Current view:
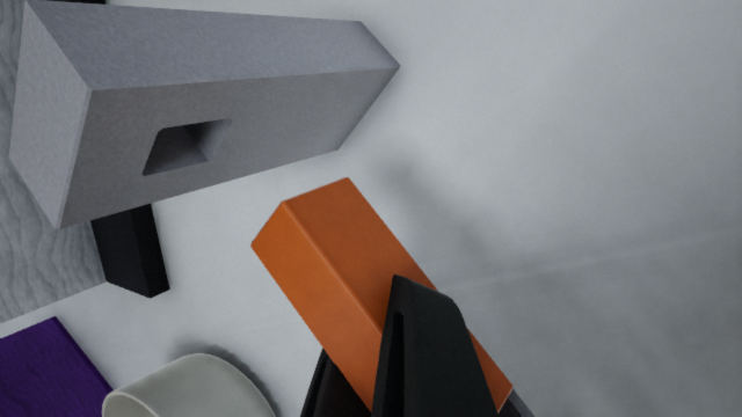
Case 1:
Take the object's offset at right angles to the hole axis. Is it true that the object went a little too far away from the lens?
No
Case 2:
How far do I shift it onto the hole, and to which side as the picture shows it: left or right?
11.0 mm to the left
